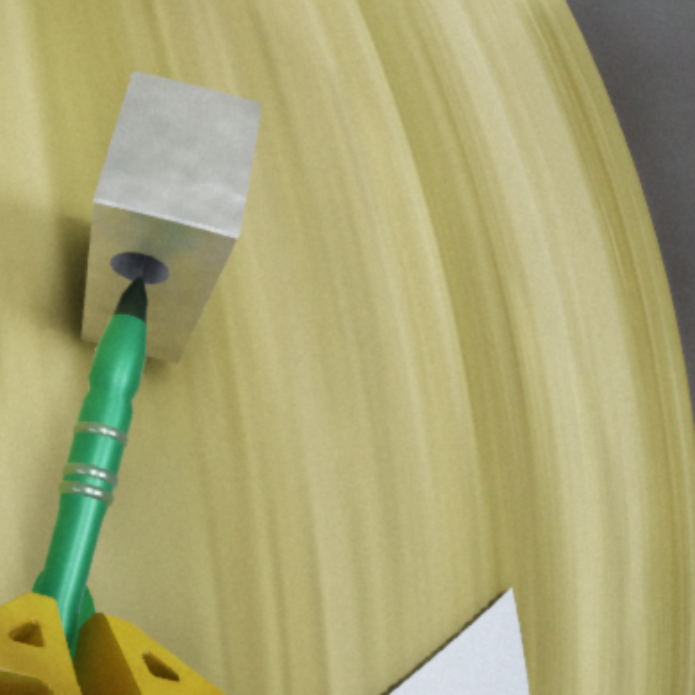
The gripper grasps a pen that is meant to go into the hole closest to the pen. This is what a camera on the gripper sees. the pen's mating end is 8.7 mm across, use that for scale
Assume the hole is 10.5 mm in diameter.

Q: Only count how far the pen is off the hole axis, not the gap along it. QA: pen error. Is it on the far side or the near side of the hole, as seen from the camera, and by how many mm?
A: Far side, 4 mm
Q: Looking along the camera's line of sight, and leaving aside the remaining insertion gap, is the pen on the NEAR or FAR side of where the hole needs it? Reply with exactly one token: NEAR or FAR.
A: FAR
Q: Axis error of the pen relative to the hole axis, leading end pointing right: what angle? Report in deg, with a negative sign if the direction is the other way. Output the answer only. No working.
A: -0.2
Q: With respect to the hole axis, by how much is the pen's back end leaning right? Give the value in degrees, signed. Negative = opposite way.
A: 0.2
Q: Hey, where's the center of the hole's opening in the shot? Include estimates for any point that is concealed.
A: (139,268)
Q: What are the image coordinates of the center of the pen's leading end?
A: (139,279)
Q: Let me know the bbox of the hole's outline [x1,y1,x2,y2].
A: [109, 252, 169, 283]
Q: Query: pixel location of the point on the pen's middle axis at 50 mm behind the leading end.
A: (70,553)
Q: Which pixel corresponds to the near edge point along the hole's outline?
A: (143,253)
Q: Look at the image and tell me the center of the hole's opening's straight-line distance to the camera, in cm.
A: 12.3 cm
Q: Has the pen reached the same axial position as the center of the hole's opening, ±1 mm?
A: Yes
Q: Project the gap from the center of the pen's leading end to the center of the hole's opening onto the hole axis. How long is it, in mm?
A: 0 mm
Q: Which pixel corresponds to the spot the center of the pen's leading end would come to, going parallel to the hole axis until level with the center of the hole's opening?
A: (139,279)
